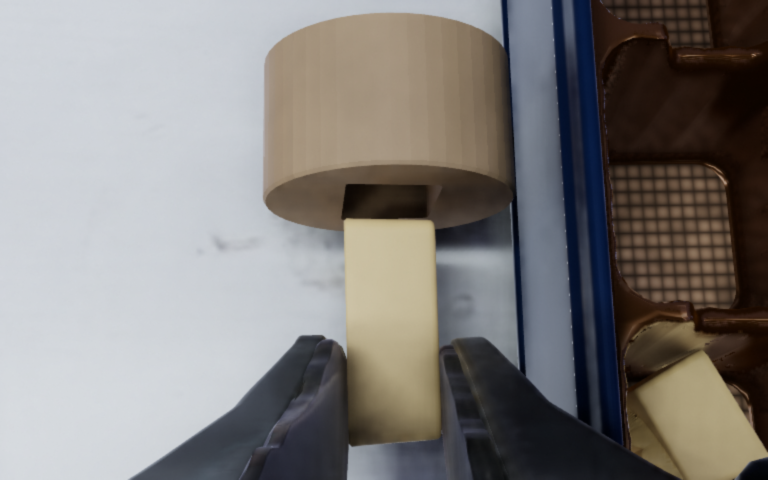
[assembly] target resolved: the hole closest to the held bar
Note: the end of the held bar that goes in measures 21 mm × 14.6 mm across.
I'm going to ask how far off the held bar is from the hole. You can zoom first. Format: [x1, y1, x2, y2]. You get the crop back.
[190, 110, 560, 480]
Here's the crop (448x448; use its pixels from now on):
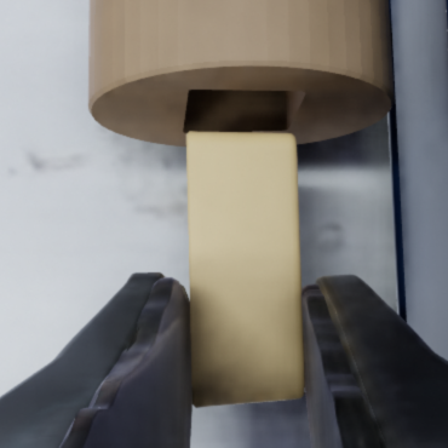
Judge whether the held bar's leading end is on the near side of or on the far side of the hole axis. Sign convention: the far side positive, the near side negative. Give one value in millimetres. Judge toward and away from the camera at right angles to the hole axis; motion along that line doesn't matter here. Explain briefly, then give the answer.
Leading end at (240, 138), hole at (241, 112)
Gap along the axis ≈ 3.1 mm
Pushed straight in, it lands at (239, 116)
Its miss has a component of 4.1 px to the far side
Scale that way ≈ 1.95 px/mm
Offset = 4.1 / 1.95 = 2.1 mm
Final answer: 2.1
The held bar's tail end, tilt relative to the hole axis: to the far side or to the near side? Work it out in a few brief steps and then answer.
If it were straight, the held bar would be seen about 75° from end-on
It's seen about 83° from end-on
Its tail end leans 83 - 75 = 8° to the far side, so its leading end points to the near side
Final answer: Far side
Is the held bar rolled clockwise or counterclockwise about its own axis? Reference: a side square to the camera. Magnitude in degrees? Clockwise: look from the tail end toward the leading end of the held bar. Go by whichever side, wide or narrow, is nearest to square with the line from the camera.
1° clockwise
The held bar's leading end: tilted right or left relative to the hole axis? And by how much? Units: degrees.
1° left
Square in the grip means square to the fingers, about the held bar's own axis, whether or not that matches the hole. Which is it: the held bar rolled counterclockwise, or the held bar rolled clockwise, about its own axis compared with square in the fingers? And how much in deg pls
2° clockwise
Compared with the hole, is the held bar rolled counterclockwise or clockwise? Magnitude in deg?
4° counterclockwise
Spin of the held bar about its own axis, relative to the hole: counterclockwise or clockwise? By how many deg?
4° counterclockwise
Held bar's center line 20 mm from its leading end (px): (245, 282)
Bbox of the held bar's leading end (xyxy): [186, 127, 294, 148]
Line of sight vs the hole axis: 74°
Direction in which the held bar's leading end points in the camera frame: [-0.03, -0.99, 0.11]
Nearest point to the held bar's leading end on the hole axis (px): (241, 134)
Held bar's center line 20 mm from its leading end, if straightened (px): (243, 281)
